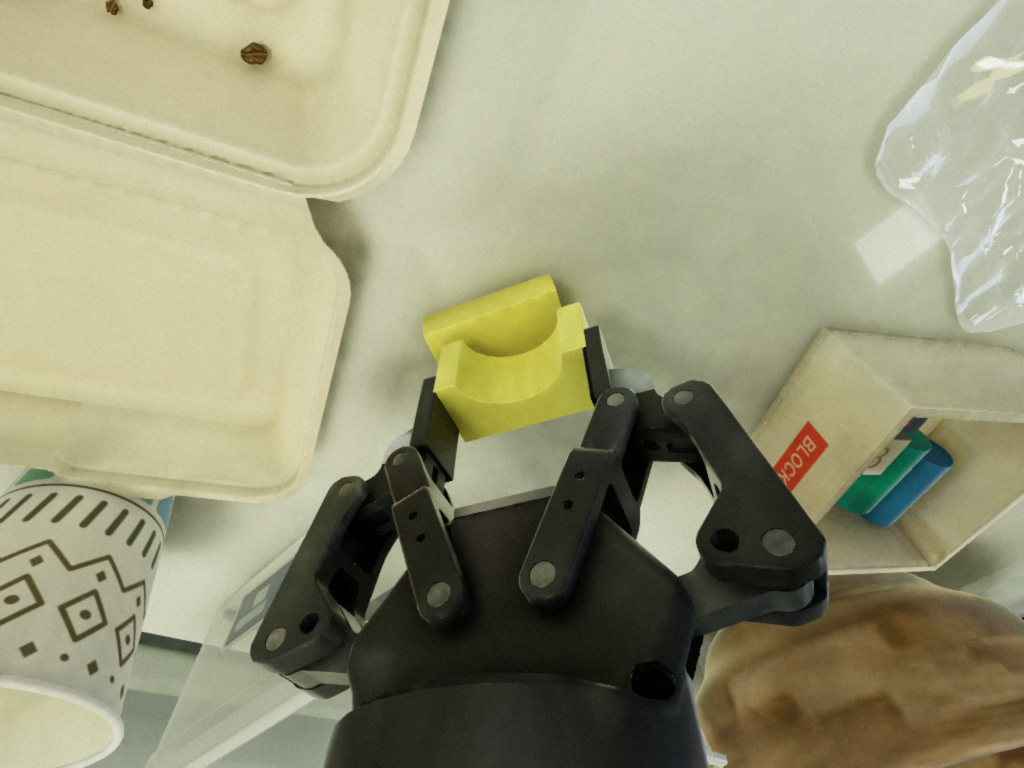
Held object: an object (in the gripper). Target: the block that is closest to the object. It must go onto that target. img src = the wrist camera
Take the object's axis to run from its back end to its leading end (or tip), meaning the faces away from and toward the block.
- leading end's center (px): (521, 351)
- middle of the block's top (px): (499, 339)
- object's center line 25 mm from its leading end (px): (521, 390)
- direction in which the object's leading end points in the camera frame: [0.02, -0.64, 0.77]
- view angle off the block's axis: 36 deg
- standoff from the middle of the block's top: 0.013 m
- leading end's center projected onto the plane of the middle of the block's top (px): (515, 333)

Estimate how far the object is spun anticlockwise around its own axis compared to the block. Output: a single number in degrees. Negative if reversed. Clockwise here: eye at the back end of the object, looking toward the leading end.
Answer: 5

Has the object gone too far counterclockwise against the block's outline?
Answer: Yes

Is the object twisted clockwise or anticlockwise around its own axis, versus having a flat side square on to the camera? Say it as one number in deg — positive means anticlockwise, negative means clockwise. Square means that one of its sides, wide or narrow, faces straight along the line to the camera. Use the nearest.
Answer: 21

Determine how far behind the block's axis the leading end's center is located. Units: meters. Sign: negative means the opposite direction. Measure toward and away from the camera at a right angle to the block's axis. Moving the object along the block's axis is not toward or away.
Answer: -0.001

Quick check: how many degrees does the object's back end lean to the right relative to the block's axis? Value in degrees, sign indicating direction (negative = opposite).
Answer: -10
